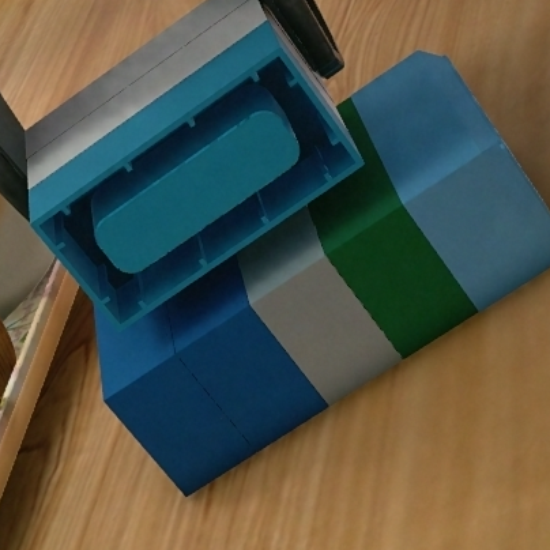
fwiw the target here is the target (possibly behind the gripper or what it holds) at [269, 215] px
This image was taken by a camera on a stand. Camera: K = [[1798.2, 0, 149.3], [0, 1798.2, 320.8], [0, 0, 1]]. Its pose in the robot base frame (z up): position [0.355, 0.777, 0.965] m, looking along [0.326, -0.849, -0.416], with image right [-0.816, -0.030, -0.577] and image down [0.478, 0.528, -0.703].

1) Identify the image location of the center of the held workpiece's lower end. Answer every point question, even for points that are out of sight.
(224, 197)
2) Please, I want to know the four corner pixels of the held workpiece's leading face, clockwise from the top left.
(103, 226), (320, 74), (366, 163), (118, 333)
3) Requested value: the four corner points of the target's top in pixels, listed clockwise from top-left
(88, 270), (423, 44), (488, 148), (101, 402)
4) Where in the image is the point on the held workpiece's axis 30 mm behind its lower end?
(147, 97)
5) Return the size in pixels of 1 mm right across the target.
4.4
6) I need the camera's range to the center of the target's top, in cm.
40.8 cm
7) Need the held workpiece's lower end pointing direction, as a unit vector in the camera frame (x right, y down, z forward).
[0.58, 0.71, 0.40]
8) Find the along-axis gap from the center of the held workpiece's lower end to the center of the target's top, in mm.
8.4 mm
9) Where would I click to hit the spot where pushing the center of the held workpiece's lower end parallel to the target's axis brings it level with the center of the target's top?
(244, 224)
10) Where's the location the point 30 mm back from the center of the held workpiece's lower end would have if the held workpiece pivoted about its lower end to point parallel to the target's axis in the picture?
(147, 97)
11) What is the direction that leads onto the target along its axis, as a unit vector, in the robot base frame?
[0.00, 0.00, -1.00]
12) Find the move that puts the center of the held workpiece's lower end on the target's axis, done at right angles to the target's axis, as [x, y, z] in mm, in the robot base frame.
[-6.7, 2.7, 0.0]
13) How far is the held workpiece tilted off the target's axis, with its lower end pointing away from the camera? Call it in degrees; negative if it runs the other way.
-1
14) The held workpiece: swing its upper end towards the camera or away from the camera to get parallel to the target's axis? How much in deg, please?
Towards, 1 deg
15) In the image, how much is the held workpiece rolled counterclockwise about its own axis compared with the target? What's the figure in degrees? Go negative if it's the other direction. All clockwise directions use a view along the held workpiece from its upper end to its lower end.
1
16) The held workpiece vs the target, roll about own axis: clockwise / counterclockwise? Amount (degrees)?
Counterclockwise, 1 deg
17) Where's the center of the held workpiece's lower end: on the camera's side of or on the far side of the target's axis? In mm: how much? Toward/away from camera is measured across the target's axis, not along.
Far side, 4.4 mm
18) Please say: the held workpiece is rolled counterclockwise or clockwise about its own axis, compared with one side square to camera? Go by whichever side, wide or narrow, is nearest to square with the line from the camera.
Clockwise
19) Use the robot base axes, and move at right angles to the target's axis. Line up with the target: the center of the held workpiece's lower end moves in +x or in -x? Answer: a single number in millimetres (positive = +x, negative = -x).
-6.7
